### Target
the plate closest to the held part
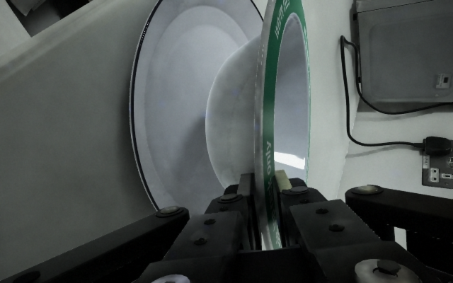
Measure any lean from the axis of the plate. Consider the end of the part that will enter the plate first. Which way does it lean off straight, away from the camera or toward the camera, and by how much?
Toward the camera, 10°
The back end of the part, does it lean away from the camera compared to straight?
Yes
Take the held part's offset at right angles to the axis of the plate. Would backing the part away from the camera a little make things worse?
No
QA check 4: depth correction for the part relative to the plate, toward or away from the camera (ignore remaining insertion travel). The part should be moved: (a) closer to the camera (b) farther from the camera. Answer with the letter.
b
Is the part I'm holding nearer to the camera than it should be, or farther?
It's nearer than it should be.
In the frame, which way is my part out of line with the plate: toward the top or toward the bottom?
bottom
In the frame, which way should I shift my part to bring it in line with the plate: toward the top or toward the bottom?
top
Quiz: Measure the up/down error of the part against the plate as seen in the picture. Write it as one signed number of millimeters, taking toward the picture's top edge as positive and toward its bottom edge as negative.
-8.8 mm
